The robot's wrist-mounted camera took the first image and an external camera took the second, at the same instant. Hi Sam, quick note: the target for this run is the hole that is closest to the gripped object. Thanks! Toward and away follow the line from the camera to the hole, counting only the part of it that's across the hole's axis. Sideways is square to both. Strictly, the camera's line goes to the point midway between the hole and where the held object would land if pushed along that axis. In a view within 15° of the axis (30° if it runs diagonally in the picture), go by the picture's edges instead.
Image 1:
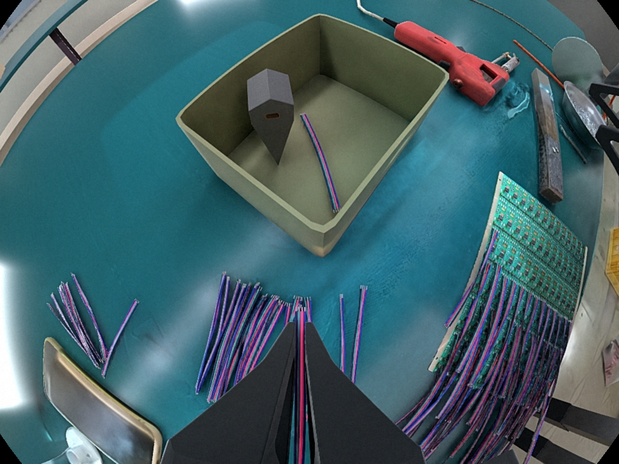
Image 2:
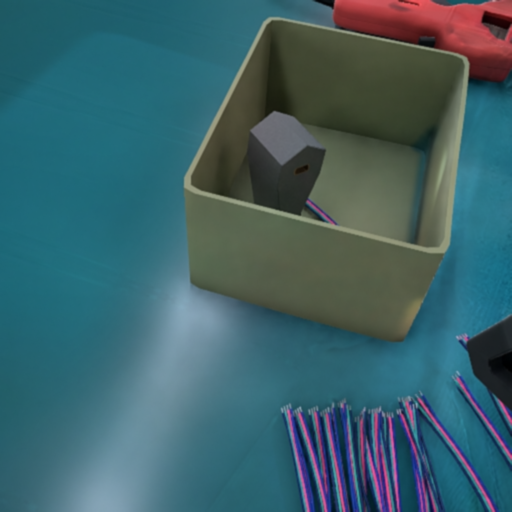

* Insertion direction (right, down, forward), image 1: [-0.17, -0.96, 0.24]
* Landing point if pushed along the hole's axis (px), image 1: [271, 112]
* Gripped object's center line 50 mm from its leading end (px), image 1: [297, 414]
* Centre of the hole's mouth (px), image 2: [301, 169]

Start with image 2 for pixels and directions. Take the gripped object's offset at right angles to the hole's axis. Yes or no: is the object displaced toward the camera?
Yes

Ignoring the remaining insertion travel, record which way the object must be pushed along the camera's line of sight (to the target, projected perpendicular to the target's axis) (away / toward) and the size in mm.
Away, 2.2 mm
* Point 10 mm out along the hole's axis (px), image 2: [313, 182]
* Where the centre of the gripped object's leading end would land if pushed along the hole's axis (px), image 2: [302, 165]
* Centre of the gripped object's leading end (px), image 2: [460, 335]
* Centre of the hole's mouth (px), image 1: [272, 115]
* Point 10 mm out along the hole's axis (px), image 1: [273, 128]
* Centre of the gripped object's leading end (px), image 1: [300, 307]
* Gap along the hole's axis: 109.4 mm

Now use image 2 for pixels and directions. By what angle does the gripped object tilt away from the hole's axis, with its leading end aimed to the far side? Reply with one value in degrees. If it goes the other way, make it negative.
+15.6
